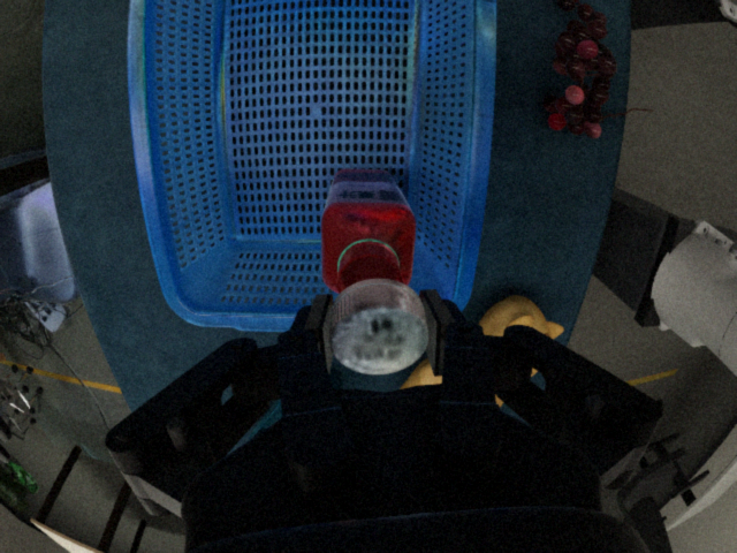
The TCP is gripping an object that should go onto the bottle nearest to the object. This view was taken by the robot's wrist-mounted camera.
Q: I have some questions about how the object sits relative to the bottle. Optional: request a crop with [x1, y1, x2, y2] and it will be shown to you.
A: [260, 230, 460, 430]
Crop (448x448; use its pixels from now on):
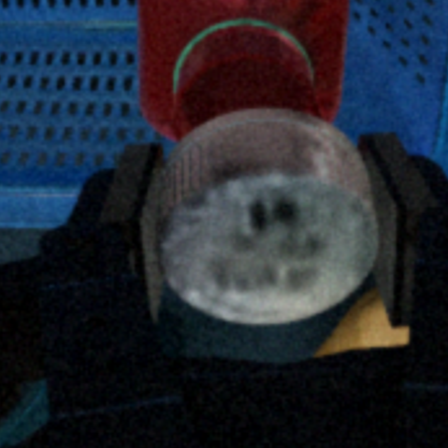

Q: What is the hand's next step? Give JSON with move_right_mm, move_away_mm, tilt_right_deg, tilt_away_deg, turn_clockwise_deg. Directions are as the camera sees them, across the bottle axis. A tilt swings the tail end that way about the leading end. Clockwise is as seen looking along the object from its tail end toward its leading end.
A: {"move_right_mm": -2.2, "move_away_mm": 2.1, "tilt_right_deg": 0, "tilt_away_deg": -8, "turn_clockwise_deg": 0}
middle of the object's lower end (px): (263, 194)
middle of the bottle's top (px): (246, 121)
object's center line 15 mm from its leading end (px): (267, 250)
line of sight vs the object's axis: 42 degrees
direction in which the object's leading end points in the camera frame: [-0.04, -0.57, 0.82]
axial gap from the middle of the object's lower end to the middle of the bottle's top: 33 mm
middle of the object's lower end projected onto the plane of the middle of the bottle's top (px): (255, 112)
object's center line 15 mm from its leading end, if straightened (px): (267, 241)
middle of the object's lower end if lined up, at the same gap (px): (252, 204)
